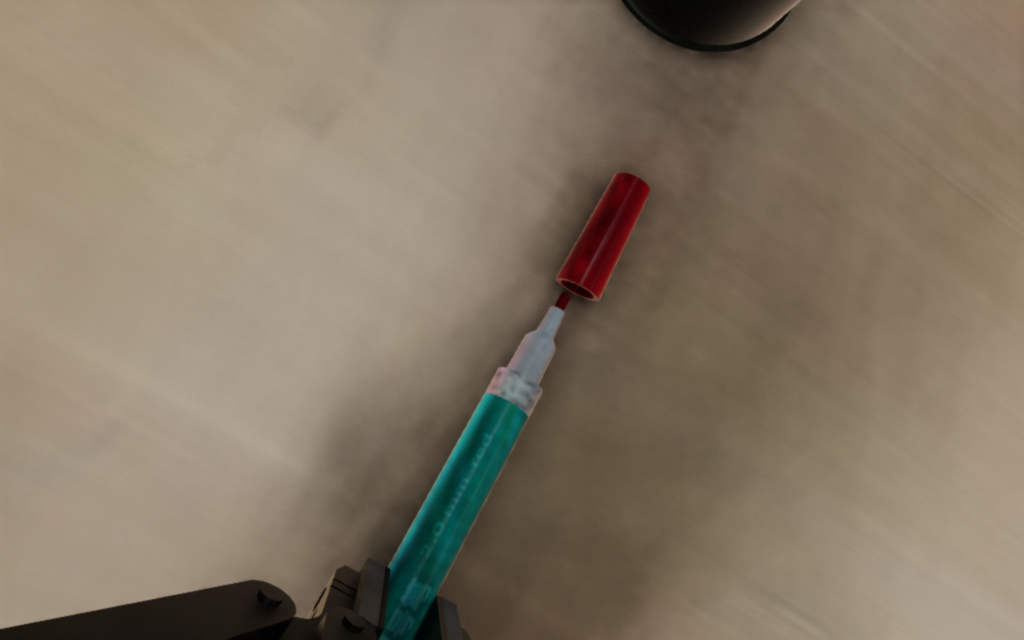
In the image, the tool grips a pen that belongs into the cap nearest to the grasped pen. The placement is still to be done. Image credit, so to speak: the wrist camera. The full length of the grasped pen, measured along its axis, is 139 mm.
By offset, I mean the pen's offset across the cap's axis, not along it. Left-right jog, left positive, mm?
-2 mm

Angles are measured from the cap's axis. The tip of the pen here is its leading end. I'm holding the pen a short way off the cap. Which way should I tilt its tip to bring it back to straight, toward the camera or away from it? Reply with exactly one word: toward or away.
toward

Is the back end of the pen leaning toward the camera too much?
Yes

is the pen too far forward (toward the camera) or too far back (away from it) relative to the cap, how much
too far forward, 4 mm

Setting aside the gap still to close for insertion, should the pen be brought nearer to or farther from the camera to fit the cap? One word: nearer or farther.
farther

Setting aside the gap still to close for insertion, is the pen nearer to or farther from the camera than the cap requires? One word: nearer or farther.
nearer
